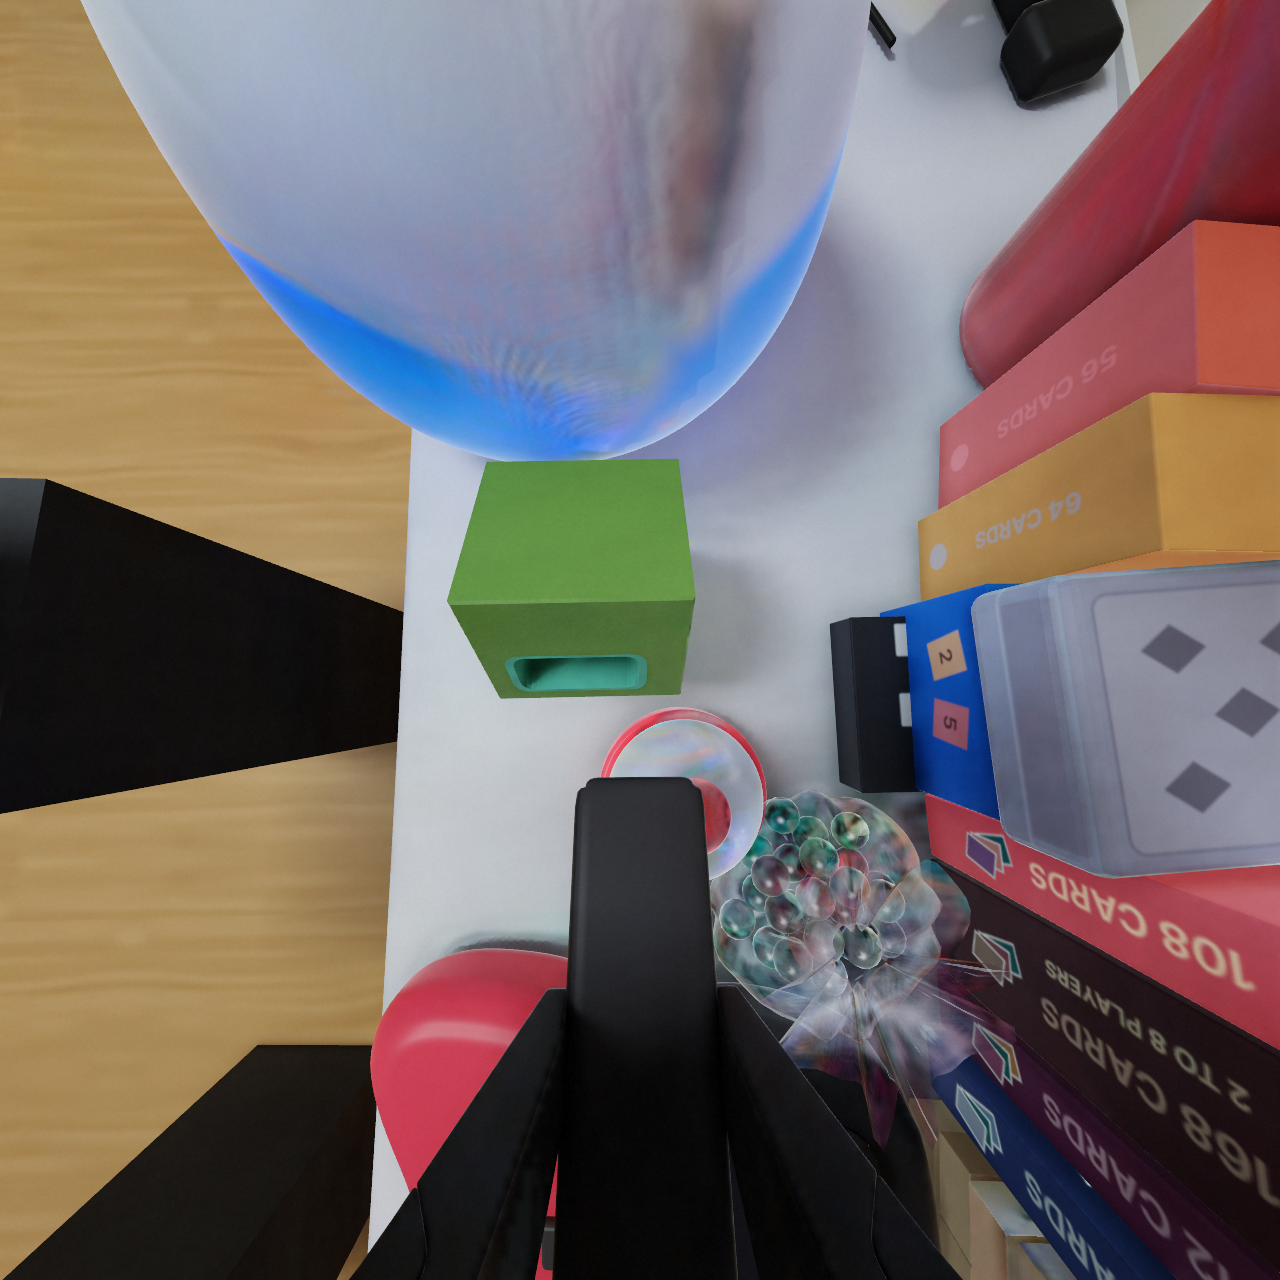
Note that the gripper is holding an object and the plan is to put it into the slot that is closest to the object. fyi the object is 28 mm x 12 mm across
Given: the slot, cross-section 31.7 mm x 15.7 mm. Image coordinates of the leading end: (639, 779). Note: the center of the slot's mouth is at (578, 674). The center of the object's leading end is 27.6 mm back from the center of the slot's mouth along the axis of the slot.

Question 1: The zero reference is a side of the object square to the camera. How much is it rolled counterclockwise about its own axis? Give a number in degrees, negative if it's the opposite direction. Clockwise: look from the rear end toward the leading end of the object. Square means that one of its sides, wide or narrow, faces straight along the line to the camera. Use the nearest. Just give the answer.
-1
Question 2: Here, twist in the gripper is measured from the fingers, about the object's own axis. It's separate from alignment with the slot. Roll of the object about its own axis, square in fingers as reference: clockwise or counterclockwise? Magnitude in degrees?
0°
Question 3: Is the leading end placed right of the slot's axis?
Yes
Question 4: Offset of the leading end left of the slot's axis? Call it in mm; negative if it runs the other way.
-15.3
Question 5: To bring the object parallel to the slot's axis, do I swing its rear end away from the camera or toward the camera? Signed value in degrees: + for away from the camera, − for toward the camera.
-9
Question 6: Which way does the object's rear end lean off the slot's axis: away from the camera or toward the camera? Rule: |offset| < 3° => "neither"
Away
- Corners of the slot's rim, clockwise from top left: (510, 659), (638, 656), (639, 687), (523, 689)
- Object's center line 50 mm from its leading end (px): (642, 1066)
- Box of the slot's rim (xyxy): [510, 656, 639, 689]
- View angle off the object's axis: 81°
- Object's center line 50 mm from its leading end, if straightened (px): (646, 1080)
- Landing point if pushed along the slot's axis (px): (636, 674)
